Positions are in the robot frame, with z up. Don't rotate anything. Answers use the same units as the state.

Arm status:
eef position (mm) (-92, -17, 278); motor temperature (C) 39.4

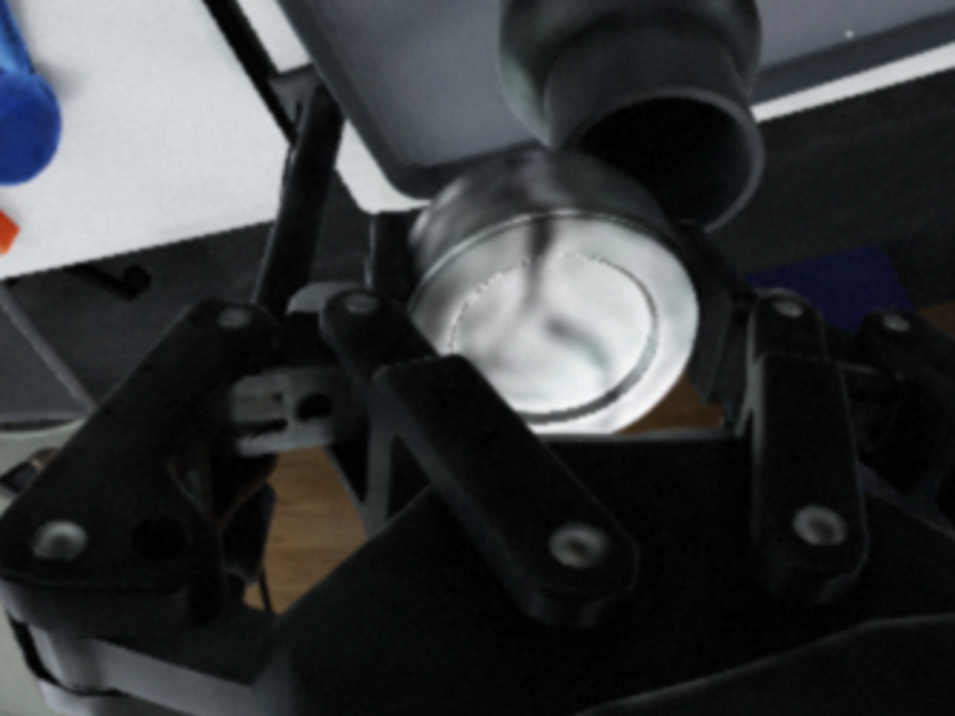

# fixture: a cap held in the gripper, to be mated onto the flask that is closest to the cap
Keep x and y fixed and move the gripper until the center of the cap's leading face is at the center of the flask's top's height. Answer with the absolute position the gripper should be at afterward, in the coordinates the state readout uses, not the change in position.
(-92, -17, 255)
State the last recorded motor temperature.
39.4 C
